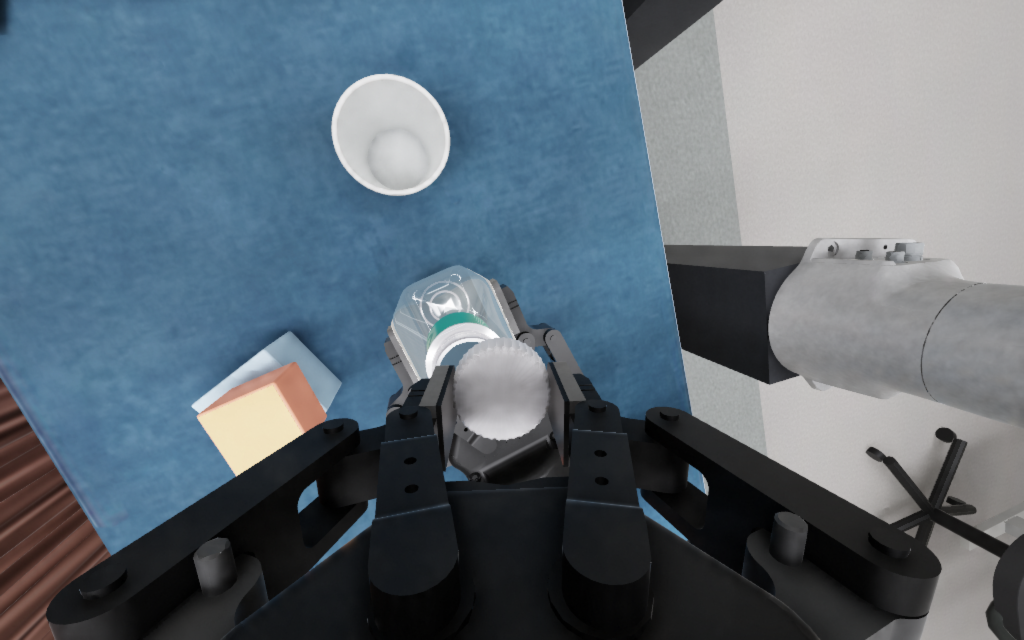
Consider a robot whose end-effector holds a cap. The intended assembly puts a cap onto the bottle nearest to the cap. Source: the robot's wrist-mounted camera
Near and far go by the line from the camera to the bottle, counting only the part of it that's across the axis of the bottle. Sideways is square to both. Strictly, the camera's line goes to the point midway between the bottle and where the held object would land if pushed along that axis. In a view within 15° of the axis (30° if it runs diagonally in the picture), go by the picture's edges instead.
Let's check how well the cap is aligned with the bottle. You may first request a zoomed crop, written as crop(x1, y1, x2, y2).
crop(430, 290, 600, 460)
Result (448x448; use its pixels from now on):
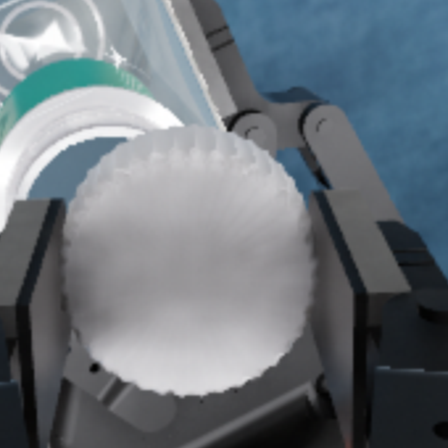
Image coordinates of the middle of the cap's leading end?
[187, 242]
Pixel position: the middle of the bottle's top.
[108, 218]
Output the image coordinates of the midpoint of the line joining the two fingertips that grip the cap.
[190, 273]
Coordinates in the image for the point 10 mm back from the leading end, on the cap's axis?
[188, 267]
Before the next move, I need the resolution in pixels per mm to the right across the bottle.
6.3
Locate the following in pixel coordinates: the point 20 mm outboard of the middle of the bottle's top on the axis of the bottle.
[126, 262]
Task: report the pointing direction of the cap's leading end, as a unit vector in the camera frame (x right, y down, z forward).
[-0.03, -0.20, 0.98]
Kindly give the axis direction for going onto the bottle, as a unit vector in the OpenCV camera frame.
[-0.22, -0.19, 0.96]
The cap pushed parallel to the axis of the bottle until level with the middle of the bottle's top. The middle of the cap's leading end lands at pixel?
[169, 212]
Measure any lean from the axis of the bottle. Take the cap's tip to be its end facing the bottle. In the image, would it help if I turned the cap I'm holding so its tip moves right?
No
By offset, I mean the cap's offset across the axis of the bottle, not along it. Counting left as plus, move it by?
9 mm
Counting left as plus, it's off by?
-9 mm
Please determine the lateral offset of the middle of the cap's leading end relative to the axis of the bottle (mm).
10
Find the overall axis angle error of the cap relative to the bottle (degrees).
10.9
